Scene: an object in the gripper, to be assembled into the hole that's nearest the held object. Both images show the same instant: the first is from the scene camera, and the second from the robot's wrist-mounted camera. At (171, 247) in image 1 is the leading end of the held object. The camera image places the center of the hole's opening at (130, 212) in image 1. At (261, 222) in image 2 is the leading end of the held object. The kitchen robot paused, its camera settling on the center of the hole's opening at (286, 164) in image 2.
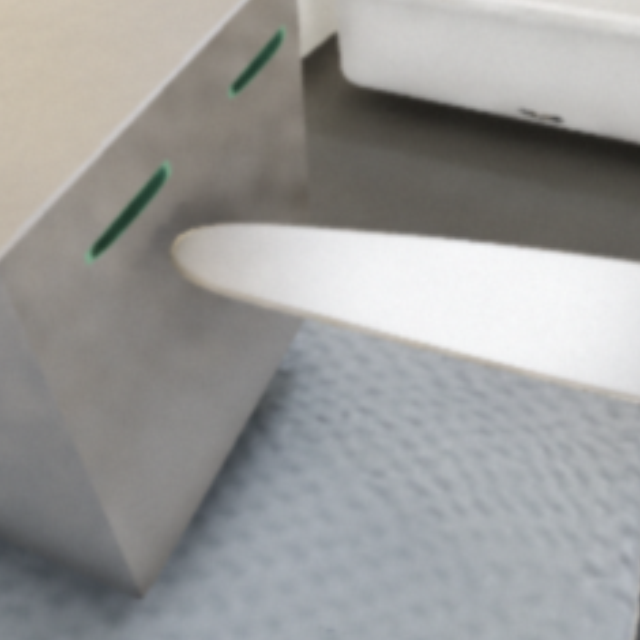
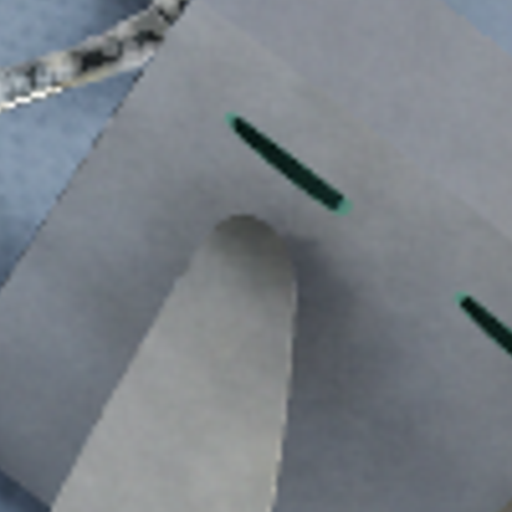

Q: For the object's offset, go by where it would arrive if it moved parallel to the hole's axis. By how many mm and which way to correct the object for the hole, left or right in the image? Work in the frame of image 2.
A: 1.2 mm right

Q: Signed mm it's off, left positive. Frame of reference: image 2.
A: 1.2 mm

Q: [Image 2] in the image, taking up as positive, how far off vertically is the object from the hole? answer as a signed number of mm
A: -5.3 mm

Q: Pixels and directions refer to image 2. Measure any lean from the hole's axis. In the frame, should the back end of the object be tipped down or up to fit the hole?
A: up
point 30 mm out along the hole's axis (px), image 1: (433, 301)
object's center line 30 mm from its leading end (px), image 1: (472, 300)
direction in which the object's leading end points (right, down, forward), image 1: [-0.98, -0.17, 0.11]
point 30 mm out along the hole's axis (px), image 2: (174, 310)
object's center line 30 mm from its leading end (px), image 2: (196, 434)
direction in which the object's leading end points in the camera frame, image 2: [0.26, -0.73, 0.63]
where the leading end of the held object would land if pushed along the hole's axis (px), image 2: (269, 211)
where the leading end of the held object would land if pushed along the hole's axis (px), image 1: (149, 241)

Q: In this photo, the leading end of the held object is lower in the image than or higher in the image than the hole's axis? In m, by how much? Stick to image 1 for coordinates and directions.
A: lower, 0.0022 m

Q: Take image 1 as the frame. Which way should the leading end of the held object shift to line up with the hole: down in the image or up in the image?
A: up
